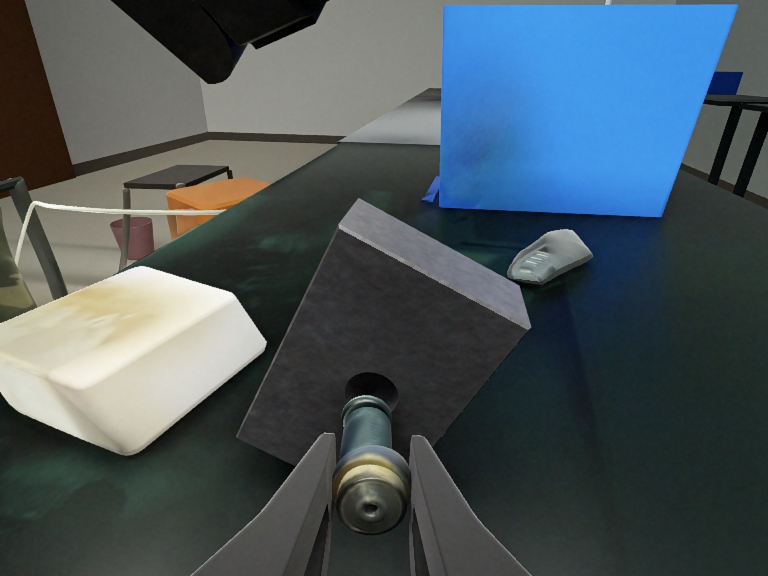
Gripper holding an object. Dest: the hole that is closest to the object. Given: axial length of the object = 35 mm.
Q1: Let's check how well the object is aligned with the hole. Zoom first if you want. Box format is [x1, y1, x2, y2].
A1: [250, 320, 480, 550]
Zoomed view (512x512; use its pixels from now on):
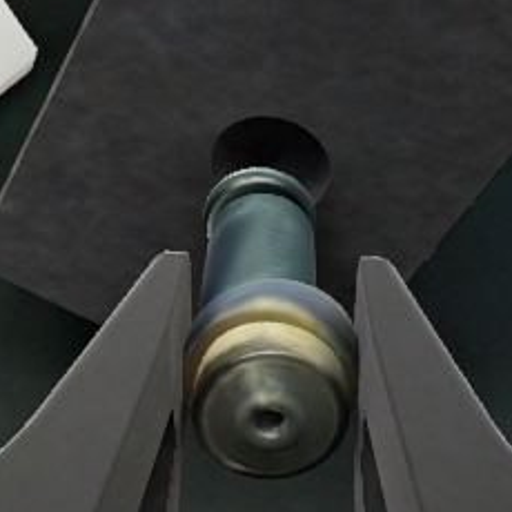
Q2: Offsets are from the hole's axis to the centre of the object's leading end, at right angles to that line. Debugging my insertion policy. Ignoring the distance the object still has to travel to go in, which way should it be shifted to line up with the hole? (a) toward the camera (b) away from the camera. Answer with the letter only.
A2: a
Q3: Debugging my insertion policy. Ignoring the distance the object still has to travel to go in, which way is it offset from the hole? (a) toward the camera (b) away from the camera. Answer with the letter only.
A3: b
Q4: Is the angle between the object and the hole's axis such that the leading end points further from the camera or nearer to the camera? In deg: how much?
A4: 12 degrees further
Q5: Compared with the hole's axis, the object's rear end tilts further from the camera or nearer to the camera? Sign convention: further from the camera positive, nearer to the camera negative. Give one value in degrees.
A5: -12
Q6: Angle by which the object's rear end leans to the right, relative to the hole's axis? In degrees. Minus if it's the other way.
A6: 7
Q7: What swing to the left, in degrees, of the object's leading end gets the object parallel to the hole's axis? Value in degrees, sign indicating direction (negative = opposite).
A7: -7
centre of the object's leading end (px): [259, 216]
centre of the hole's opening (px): [271, 167]
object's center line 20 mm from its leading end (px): [255, 319]
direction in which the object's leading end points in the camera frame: [-0.01, -0.28, 0.96]
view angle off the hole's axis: 41 degrees
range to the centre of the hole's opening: 13.5 cm
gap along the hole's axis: 6.6 mm
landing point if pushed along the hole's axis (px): [268, 182]
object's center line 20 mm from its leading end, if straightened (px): [226, 343]
